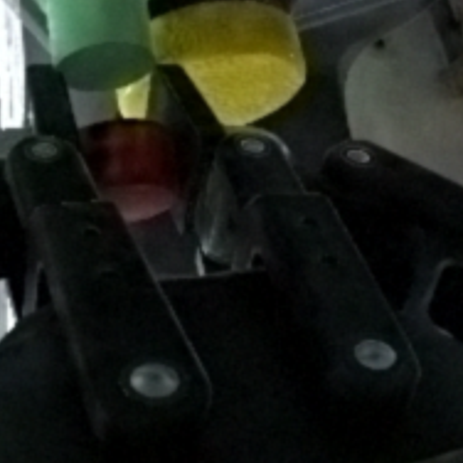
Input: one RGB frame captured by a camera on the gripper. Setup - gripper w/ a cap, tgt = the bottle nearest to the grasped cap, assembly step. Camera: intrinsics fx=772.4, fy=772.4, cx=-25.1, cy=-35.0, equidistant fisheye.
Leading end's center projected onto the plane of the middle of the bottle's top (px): (105, 73)
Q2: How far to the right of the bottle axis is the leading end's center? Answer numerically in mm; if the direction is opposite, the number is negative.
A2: -0.1
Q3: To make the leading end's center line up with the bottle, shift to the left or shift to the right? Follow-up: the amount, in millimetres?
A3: 0.1 mm right
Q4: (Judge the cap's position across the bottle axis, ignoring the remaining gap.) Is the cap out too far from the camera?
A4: Yes
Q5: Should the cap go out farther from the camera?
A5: No
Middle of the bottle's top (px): (105, 68)
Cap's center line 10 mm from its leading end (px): (119, 190)
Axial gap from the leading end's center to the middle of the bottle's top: 16.6 mm
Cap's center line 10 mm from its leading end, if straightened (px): (119, 191)
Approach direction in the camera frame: [-0.03, -0.80, 0.59]
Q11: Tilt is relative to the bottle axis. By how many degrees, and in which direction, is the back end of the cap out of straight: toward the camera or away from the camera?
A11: 3°, toward the camera
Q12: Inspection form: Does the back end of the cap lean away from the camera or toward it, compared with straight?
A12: The back end leans 3° toward the camera.
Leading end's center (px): (114, 144)
